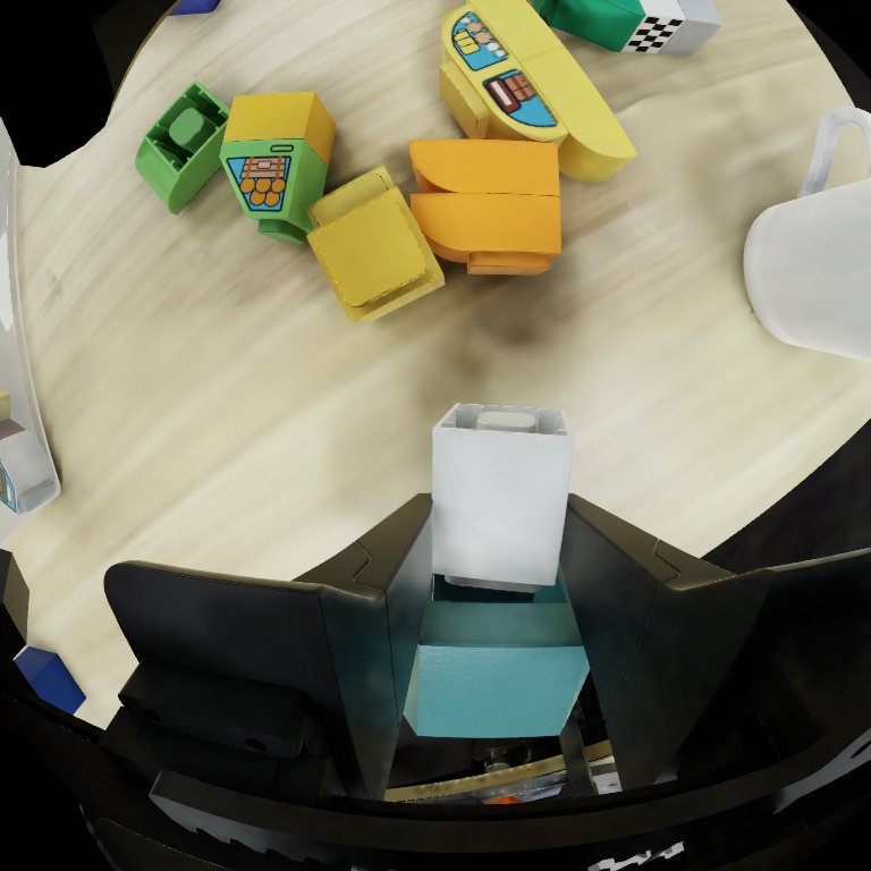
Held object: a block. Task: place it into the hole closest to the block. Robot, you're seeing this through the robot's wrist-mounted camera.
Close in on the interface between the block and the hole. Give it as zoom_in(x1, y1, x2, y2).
zoom_in(330, 400, 630, 700)
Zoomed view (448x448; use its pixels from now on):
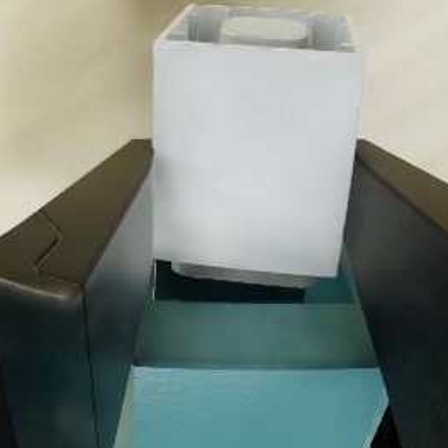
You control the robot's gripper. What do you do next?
Roll the block 10.7 degrees counterclockwise, as seen from its rear end. Then guide it straight in.
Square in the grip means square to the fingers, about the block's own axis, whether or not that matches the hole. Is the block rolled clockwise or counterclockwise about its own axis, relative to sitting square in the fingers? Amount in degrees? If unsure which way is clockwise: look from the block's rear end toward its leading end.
10.2 degrees clockwise
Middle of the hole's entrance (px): [247, 249]
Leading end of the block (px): [249, 245]
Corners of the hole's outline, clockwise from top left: [159, 202], [319, 208], [355, 303], [152, 300]
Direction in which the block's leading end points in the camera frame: [-0.02, 0.97, 0.26]
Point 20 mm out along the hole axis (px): [258, 155]
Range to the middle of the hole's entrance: 13.0 cm
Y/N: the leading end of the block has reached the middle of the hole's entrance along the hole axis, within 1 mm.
Yes
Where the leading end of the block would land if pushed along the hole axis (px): [248, 249]
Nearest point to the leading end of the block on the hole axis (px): [247, 245]
